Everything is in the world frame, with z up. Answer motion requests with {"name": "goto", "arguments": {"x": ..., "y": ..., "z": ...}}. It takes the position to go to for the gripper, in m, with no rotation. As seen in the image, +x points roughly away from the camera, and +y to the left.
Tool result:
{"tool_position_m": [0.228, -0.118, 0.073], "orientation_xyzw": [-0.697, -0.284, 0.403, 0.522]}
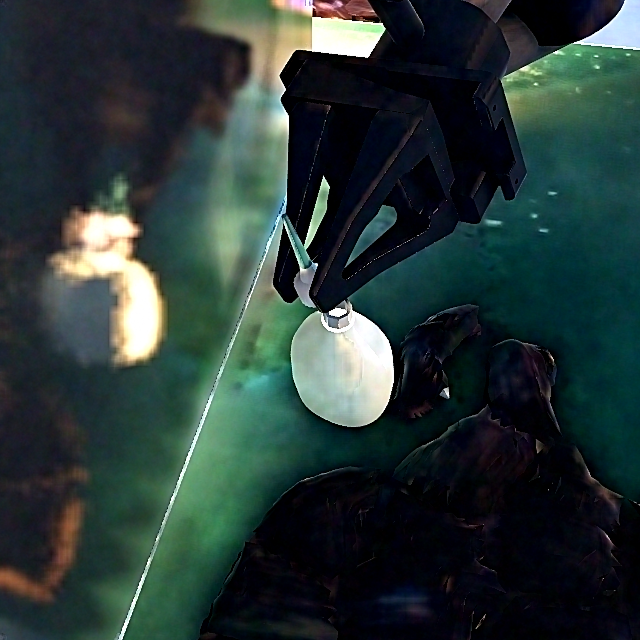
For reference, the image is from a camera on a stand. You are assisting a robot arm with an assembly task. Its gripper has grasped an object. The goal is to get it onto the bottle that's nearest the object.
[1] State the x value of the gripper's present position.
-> 0.228
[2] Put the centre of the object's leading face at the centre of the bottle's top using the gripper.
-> {"name": "goto", "arguments": {"x": 0.223, "y": -0.125, "z": 0.069}}
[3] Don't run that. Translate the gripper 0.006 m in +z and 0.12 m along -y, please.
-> {"name": "goto", "arguments": {"x": 0.228, "y": -0.238, "z": 0.079}}
